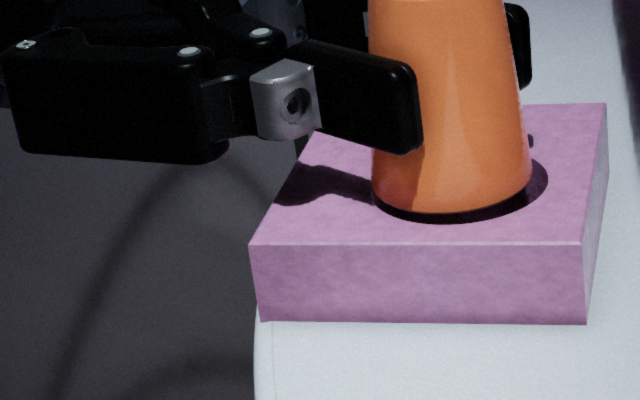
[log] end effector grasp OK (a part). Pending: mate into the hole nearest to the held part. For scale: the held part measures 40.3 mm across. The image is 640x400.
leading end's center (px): [451, 176]
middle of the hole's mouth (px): [458, 184]
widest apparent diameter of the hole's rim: 178 px
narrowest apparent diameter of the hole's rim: 75 px
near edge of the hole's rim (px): [462, 223]
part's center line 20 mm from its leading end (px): [444, 104]
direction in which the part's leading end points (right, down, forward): [0.13, 0.88, 0.45]
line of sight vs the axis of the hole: 65 deg
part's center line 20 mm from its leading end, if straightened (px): [444, 103]
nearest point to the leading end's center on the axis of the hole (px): [458, 179]
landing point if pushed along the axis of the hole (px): [452, 181]
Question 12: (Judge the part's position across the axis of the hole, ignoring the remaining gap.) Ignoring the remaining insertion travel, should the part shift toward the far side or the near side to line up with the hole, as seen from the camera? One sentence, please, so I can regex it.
It should shift toward the near side.
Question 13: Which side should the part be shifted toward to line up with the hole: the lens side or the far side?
the lens side
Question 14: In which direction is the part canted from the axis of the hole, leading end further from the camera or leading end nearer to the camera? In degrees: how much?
further, 1 deg
